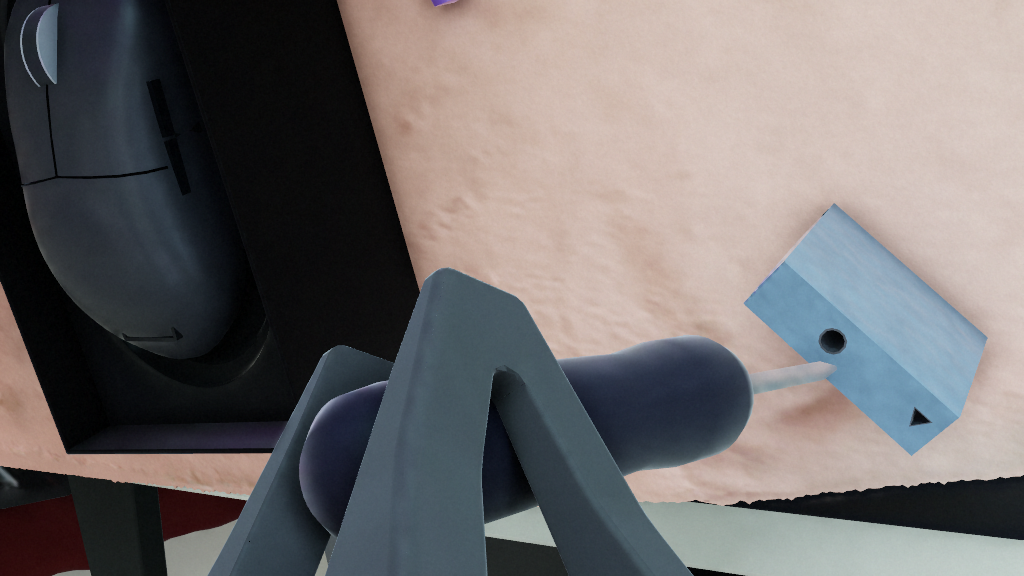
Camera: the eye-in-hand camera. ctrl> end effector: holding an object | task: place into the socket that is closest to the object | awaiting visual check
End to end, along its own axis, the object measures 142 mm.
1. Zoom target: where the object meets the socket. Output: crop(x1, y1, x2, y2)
crop(770, 310, 940, 480)
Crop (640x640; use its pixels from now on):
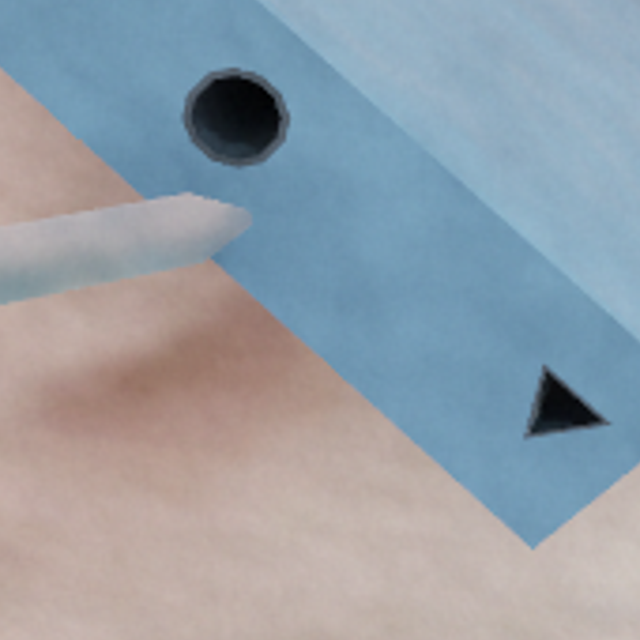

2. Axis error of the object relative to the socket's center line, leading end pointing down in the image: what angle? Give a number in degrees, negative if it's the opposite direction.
+16

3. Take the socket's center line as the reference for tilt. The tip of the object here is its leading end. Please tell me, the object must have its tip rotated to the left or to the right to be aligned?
To the left.

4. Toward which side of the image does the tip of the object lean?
Right

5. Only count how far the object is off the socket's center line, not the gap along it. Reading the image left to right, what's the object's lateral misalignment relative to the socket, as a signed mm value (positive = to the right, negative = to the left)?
+3.9 mm
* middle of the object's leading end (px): (242, 218)
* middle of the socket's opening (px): (235, 117)
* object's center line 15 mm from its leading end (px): (128, 243)
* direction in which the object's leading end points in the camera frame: [0.63, -0.03, 0.78]
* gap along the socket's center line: 1.48 cm
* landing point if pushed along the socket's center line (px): (303, 118)
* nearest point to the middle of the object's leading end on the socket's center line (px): (172, 217)
